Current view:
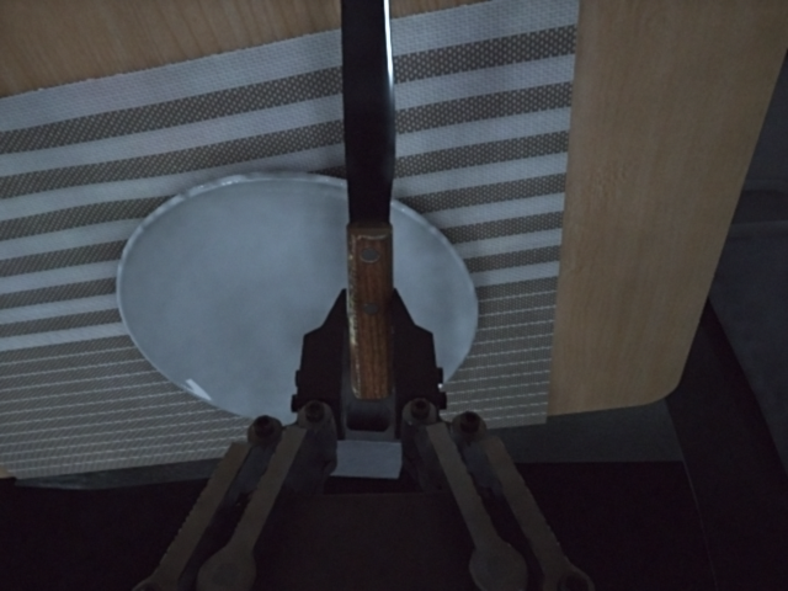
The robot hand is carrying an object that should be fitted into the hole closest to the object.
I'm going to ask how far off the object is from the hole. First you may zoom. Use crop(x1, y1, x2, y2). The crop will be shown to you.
crop(300, 260, 520, 480)
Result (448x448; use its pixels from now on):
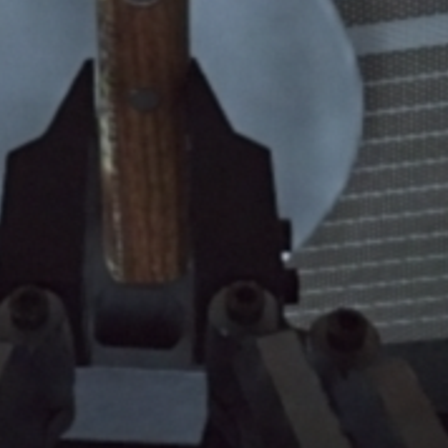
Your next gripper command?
Tilt the object's back end 6° right and 5° to the far side, pivoting on its leading end. Move the object 3.3 mm to the far side. Then guide it straight in.
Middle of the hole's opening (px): (137, 318)
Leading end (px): (148, 263)
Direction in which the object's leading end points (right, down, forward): [-0.02, 0.68, 0.73]
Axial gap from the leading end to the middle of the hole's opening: 27.2 mm
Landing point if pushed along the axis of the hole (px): (136, 330)
